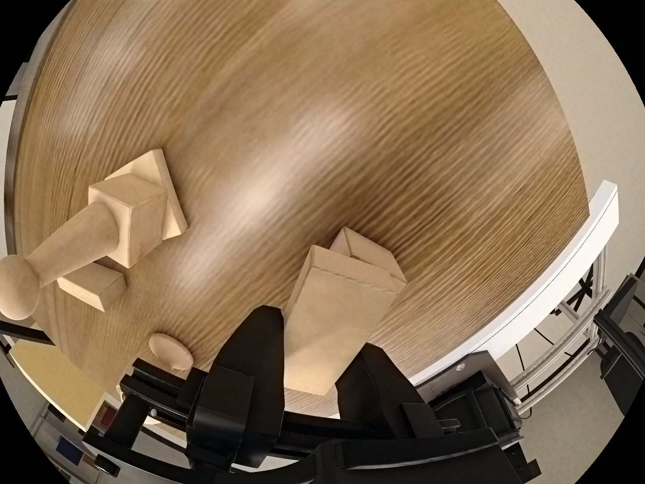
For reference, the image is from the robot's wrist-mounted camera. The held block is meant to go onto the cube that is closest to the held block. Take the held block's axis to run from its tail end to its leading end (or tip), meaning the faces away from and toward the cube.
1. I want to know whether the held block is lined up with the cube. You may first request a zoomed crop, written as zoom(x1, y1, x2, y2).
zoom(200, 180, 470, 450)
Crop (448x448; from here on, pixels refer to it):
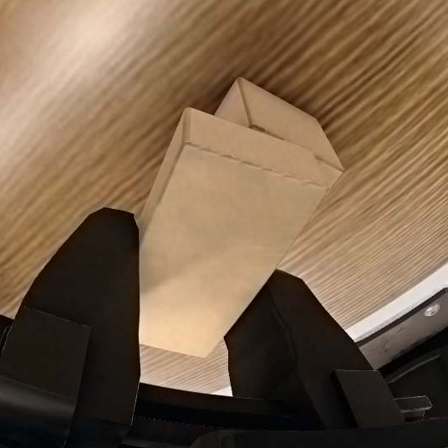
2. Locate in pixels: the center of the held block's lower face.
(197, 235)
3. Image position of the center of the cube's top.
(268, 194)
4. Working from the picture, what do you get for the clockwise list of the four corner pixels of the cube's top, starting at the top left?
(251, 121), (348, 170), (280, 250), (188, 214)
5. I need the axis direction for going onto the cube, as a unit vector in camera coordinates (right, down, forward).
[-0.01, -0.41, 0.91]
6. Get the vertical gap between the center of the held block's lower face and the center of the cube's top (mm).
10.4
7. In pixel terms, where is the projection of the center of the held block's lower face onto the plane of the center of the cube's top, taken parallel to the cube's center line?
(197, 208)
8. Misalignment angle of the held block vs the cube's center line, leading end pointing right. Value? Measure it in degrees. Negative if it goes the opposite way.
-1
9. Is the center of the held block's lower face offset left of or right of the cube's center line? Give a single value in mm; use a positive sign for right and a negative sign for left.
-18.1
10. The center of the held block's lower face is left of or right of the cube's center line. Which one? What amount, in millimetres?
18.1 mm left
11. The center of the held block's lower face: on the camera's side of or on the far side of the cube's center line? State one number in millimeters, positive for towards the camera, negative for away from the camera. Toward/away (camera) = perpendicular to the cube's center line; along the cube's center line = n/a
-1.9
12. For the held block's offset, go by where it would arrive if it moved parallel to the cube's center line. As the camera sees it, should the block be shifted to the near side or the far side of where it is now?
the near side
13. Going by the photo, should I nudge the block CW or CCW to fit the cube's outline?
Nudge it 7° CW.
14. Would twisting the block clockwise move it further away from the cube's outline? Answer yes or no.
No
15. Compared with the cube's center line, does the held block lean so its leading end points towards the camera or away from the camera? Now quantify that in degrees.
1° away
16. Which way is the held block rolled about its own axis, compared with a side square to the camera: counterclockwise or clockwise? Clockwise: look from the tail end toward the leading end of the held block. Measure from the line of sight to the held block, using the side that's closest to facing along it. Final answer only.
clockwise
